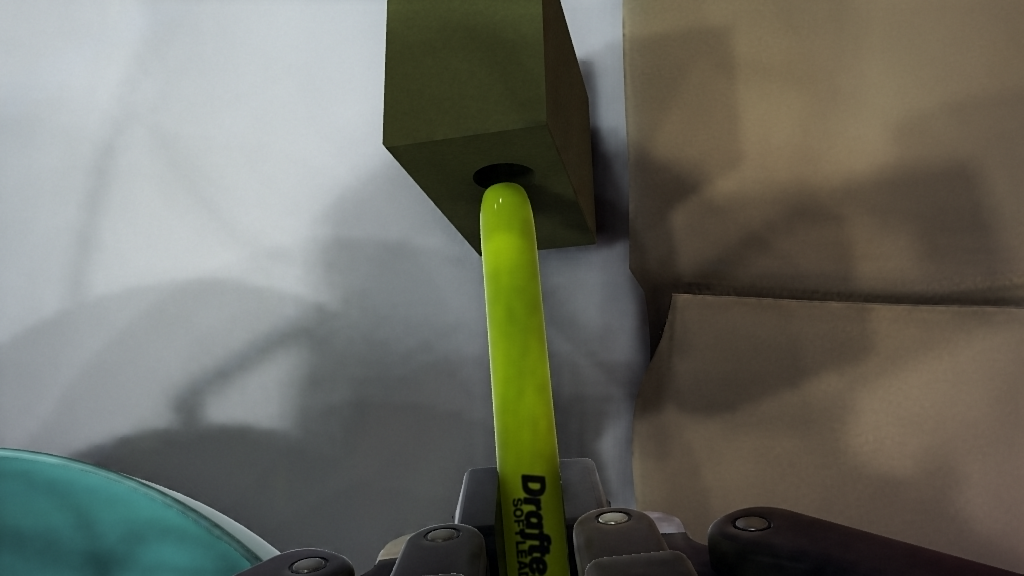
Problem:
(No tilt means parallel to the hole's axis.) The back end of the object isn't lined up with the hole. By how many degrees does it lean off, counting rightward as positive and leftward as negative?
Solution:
+4°
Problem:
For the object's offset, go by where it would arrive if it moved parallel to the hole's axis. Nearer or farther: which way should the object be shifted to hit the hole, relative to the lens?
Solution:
Nearer
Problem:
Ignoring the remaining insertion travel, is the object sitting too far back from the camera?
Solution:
Yes.
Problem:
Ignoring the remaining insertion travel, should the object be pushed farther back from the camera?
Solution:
No.
